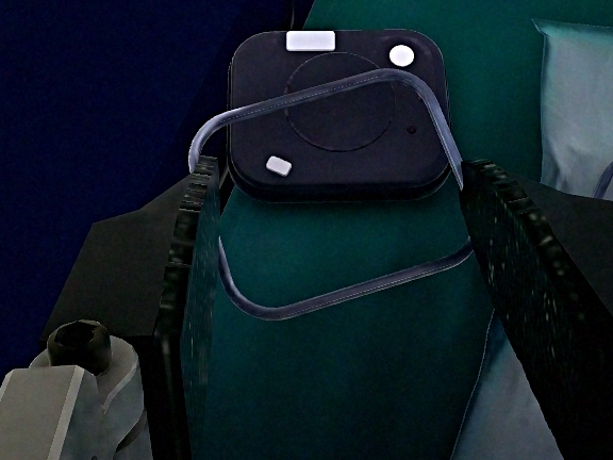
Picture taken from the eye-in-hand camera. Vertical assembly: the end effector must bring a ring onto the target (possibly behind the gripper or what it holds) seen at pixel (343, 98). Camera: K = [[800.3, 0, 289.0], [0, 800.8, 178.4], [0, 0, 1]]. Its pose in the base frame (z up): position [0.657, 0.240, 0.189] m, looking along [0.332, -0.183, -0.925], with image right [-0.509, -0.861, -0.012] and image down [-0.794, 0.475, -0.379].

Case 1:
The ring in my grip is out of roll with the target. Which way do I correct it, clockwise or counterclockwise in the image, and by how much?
Clockwise, by 18.6°.

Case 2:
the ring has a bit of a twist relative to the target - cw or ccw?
ccw

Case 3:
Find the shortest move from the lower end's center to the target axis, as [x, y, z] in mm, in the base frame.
[17.0, -13.1, 0.0]

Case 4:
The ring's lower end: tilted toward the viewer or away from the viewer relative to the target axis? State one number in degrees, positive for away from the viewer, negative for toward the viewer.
1.4

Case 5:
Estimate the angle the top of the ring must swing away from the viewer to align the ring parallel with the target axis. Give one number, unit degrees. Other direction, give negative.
1.4

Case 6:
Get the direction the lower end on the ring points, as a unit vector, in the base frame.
[0.02, -0.01, -1.00]

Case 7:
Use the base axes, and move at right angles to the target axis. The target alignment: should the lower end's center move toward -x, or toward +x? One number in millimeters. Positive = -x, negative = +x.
-17.0

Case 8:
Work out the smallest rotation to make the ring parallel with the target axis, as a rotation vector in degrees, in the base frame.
[1, 1, 0]

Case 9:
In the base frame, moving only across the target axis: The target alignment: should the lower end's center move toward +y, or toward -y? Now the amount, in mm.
13.1 mm -y

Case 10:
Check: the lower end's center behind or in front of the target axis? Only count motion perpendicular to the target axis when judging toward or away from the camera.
in front

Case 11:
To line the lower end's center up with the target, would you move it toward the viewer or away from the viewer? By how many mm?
21.5 mm away
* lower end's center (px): (333, 190)
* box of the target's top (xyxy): [238, 27, 448, 175]
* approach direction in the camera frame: [0.01, 0.38, 0.93]
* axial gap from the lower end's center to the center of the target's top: 8.3 mm
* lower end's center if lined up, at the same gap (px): (345, 76)
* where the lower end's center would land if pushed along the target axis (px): (331, 207)
